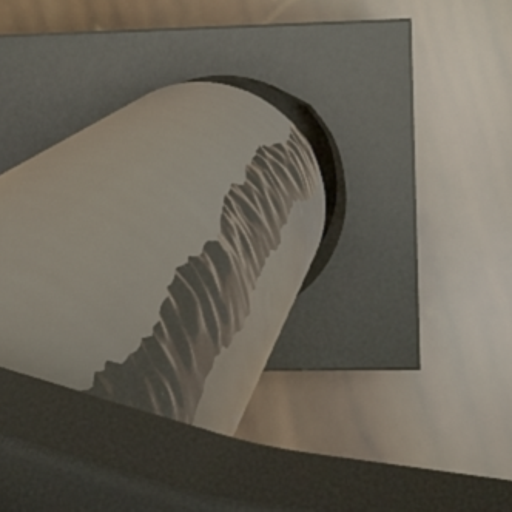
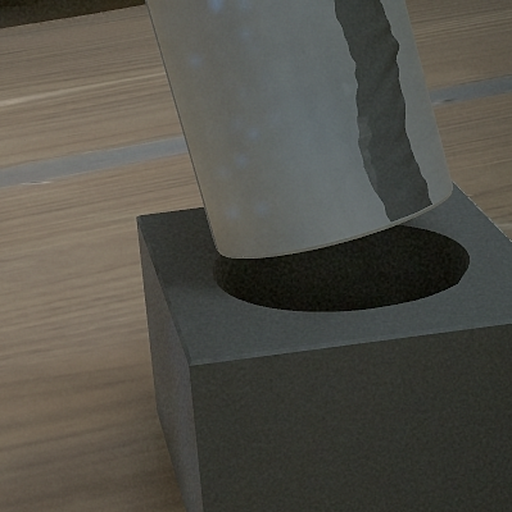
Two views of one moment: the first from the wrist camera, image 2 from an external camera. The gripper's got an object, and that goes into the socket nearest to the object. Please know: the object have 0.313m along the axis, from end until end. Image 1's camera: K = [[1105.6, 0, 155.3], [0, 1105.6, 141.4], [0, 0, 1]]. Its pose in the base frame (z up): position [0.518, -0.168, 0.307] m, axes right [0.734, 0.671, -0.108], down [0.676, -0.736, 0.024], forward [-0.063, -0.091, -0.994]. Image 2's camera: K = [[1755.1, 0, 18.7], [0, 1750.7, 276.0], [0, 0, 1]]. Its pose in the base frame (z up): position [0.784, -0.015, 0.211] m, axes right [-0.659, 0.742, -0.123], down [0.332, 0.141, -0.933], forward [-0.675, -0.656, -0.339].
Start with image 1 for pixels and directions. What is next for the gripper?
Tilt the object's tail end 9° to the right and 10° toward the top of the picture, pivoting on its leading end. Shift the object 3.1 mm to the right. Then guide it straight in.
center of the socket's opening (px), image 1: (221, 198)
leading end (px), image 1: (202, 202)
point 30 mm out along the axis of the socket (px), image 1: (212, 212)
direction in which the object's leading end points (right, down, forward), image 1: [0.27, -0.19, 0.95]
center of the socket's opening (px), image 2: (339, 264)
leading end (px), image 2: (332, 222)
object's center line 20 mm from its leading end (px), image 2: (305, 121)
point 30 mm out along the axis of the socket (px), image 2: (329, 110)
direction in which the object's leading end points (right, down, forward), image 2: [0.29, 0.94, 0.17]
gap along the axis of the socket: 7.3 mm
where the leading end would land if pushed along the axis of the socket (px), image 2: (335, 259)
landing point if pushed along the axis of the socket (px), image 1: (204, 199)
